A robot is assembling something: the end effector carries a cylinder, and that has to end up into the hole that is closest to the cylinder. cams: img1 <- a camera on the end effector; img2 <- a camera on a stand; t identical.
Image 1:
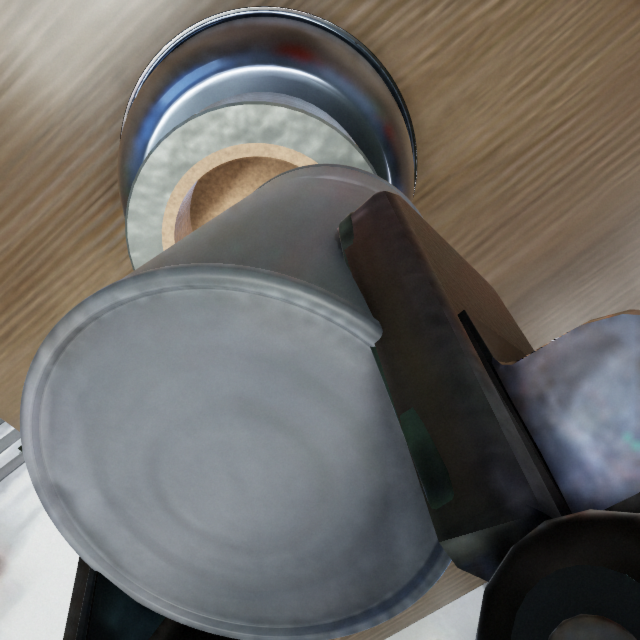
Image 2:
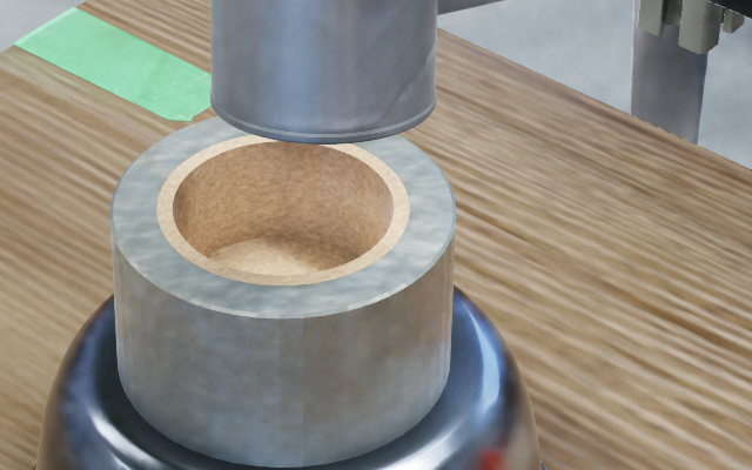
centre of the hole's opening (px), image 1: [260, 243]
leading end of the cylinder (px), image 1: [328, 273]
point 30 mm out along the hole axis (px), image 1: [254, 287]
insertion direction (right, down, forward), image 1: [-0.05, -0.44, 0.90]
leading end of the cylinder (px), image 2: [323, 101]
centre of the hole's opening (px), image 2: [283, 206]
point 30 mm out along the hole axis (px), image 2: [282, 83]
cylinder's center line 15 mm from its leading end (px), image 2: [323, 26]
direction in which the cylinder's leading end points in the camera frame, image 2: [-0.01, 0.90, 0.43]
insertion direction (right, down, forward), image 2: [-0.02, 0.79, 0.61]
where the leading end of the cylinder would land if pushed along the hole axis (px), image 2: [322, 249]
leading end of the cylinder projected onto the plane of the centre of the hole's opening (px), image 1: [319, 224]

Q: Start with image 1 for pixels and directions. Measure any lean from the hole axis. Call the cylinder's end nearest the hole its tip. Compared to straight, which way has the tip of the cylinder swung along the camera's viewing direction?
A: Away from the camera

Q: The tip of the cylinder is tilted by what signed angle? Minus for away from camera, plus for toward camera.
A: -2°

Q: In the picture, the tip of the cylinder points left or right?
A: right

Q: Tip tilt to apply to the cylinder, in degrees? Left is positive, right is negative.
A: +12°

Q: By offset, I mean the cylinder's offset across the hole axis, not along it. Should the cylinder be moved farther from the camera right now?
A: Yes

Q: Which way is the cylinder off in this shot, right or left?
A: It's off to the right.

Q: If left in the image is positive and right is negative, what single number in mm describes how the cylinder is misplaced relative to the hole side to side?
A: -15.3 mm

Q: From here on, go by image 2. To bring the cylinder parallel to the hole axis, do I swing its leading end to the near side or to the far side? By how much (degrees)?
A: far side, 12 deg
